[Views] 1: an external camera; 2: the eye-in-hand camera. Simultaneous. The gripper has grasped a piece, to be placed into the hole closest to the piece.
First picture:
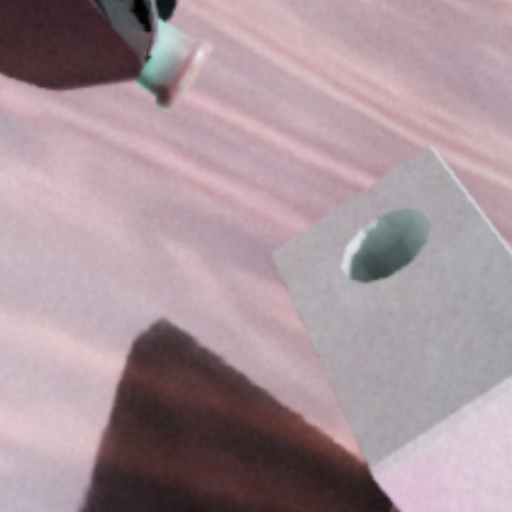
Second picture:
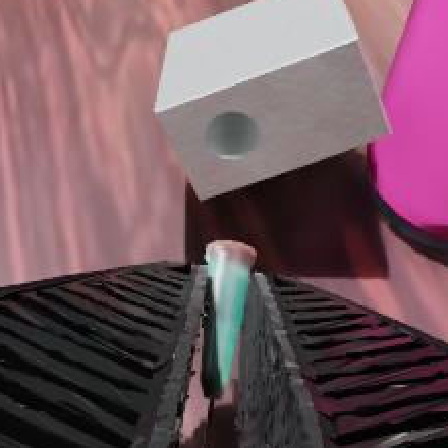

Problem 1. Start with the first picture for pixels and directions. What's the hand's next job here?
Swing the piece's tail end 19° right and 18° to the near side, pivoting on its leading end. Shift the piece 5 mm right and 3 mm to the near side. Then slide it straight in.
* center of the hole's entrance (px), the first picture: (385, 245)
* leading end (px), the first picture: (190, 78)
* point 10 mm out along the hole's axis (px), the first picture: (325, 165)
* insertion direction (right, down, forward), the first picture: [0.59, 0.74, 0.32]
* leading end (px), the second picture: (230, 252)
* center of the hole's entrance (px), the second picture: (232, 135)
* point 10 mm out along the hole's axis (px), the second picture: (232, 168)
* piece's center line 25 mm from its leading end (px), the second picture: (208, 427)
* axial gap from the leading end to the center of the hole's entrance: 23 mm
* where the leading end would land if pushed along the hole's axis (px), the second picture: (230, 164)
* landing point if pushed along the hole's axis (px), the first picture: (333, 262)
